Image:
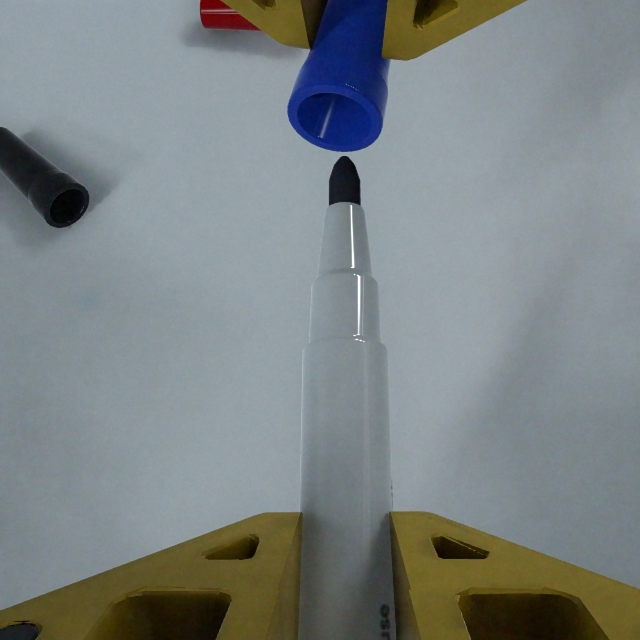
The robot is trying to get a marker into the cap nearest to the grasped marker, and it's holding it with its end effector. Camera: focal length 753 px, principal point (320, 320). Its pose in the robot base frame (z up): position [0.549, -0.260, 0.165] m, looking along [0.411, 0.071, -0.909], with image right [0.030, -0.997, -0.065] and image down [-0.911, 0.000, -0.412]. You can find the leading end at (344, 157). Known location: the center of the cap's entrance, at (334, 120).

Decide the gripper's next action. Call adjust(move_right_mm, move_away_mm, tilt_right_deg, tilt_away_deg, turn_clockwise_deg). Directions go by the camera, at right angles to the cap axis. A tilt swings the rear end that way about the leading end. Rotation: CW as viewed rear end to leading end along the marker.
adjust(-2.7, -3.9, -12, -6, 0)
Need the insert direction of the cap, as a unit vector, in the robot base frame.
[0.98, -0.17, -0.04]
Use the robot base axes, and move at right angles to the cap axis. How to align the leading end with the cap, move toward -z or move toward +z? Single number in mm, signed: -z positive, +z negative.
-4.4
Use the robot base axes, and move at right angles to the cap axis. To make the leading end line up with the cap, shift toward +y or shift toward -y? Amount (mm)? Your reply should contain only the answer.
1.8 mm +y
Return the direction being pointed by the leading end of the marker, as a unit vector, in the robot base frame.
[0.99, 0.02, 0.10]
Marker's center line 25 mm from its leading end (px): (345, 320)
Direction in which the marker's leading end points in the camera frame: [0.01, -0.95, 0.32]
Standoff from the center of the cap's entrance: 2.7 mm
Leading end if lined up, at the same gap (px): (330, 135)
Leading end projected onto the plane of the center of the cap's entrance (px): (347, 142)
